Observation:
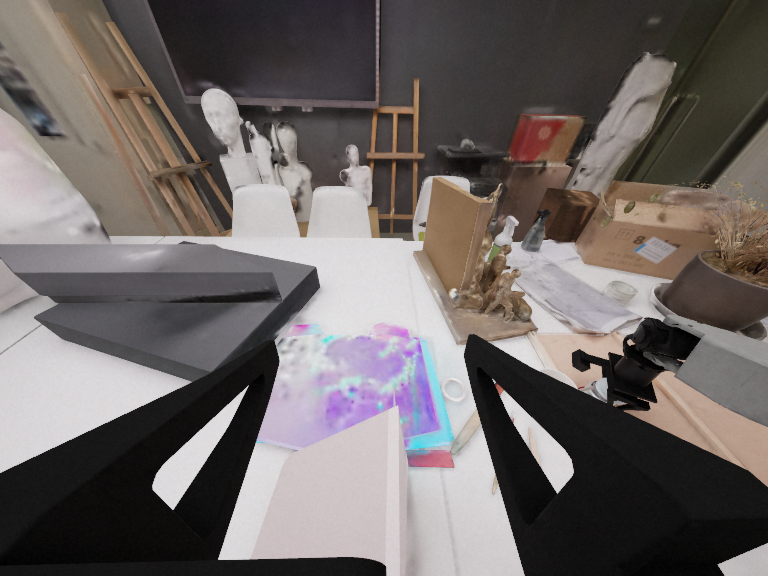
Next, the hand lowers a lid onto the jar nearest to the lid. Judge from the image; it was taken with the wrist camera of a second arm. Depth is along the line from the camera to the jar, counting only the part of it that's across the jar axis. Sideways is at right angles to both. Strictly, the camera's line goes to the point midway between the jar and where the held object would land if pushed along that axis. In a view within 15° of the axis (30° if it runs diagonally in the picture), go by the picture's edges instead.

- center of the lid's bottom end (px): (610, 391)
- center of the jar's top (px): (605, 390)
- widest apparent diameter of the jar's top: 31 px
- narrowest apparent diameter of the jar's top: 15 px
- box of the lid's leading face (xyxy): [595, 379, 626, 404]
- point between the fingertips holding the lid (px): (608, 398)
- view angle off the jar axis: 48 degrees
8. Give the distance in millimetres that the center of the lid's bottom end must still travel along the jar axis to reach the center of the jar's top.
Can't tell exactly at this size: about 0 to 56 mm. A closer look would help.
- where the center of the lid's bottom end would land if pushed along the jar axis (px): (609, 392)
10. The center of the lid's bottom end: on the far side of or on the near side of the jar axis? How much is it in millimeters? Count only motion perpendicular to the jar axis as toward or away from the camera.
Can't tell exactly from this view: somewhere between 1 mm to the near side and 13 mm to the far side. I'd look again from closer, or from another side.
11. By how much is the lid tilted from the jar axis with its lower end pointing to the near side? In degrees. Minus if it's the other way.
-1
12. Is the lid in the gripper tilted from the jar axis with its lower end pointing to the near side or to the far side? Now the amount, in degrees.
far side, 1 degree
